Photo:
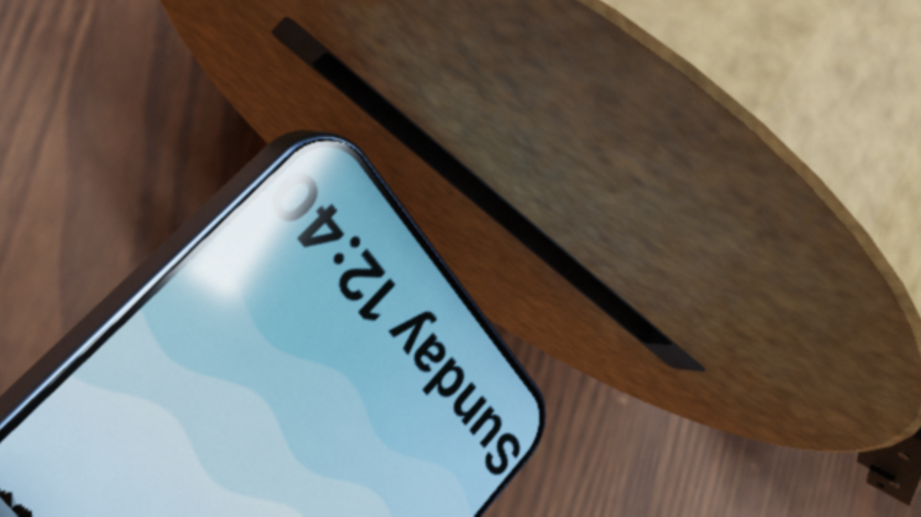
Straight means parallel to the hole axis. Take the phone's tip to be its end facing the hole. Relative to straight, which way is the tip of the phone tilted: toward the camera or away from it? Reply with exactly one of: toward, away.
away
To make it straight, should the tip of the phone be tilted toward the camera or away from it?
The tip should be tilted 4° toward the camera.
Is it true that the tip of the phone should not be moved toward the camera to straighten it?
No
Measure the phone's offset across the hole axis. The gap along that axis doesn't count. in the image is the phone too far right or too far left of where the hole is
too far left
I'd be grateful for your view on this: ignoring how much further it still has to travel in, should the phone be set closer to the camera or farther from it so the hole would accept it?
closer
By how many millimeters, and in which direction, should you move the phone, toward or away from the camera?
7.7 mm toward the camera
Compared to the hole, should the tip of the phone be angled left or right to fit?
Left.
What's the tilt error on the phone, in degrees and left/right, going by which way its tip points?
8° right
